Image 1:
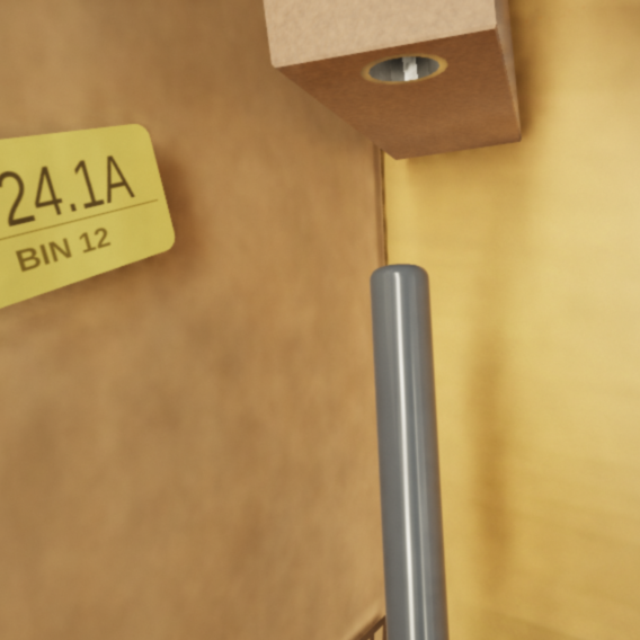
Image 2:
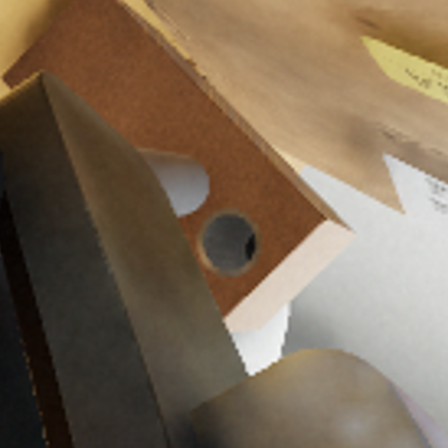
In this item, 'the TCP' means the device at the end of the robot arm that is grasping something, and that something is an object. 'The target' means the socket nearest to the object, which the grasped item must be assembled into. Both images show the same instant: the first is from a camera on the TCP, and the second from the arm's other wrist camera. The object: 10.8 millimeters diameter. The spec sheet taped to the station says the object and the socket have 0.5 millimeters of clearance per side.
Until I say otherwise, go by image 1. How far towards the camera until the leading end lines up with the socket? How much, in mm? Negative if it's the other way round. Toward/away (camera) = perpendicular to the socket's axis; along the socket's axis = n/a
6.8
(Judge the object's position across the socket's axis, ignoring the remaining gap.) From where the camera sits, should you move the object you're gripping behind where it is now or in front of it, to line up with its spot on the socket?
In front
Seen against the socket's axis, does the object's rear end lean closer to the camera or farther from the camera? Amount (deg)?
11° closer
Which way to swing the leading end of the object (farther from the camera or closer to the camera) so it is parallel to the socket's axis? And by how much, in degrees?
11° closer
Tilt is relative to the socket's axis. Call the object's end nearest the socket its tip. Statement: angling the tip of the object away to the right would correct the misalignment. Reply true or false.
false
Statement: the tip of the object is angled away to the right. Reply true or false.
true
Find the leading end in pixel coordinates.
(399, 268)
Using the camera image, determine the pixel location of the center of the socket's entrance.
(404, 69)
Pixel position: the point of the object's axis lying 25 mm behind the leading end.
(406, 405)
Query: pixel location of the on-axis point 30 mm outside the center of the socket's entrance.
(424, 249)
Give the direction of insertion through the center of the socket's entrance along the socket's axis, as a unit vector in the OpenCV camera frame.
[-0.11, -0.99, -0.10]
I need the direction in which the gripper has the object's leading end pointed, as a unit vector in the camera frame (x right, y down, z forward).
[-0.06, -0.99, 0.10]
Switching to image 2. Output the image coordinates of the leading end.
(181, 184)
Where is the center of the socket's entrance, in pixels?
(229, 242)
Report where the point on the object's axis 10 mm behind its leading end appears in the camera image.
(170, 184)
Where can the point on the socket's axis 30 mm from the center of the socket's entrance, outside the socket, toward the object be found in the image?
(182, 231)
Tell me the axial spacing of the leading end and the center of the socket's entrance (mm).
32.6
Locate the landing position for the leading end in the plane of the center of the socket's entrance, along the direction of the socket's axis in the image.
(231, 203)
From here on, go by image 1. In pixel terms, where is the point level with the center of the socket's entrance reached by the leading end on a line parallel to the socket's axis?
(377, 85)
